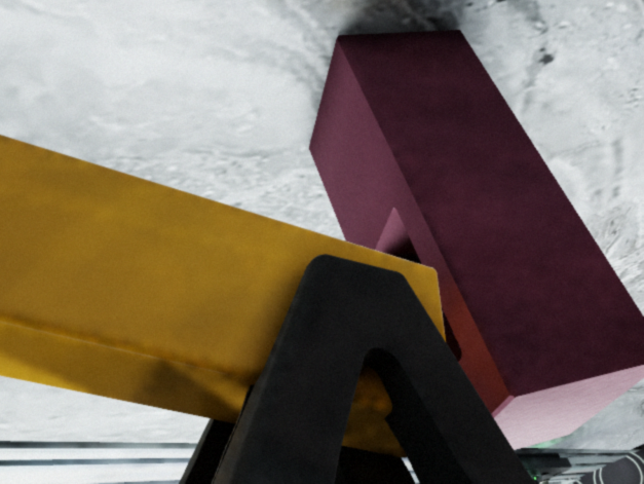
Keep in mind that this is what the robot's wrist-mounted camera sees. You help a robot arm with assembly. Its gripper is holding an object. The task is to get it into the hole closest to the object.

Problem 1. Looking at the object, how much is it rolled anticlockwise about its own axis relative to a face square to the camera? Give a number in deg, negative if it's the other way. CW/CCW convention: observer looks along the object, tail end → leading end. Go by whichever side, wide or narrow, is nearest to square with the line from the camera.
35
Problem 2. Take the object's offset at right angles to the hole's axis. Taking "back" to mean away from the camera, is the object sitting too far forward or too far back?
too far forward
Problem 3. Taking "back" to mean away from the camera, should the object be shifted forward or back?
back
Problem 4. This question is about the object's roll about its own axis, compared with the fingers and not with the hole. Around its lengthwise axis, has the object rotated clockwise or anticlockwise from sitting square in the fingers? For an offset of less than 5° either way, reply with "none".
none
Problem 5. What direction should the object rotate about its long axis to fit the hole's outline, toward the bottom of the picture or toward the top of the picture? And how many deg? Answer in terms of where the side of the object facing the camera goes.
1° down
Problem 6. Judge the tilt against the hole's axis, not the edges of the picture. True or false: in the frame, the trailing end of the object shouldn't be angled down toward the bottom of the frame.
False
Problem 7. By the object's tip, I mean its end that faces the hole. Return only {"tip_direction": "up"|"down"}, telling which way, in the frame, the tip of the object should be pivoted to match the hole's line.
{"tip_direction": "up"}
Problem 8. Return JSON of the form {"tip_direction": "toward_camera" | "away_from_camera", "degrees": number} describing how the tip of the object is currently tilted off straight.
{"tip_direction": "away_from_camera", "degrees": 6}
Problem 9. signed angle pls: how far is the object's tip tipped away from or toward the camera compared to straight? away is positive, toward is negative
+6°
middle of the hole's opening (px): (410,302)
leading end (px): (423,360)
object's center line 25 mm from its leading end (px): (278,323)
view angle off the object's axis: 60°
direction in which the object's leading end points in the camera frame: [0.91, 0.28, 0.31]
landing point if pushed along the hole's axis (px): (469,350)
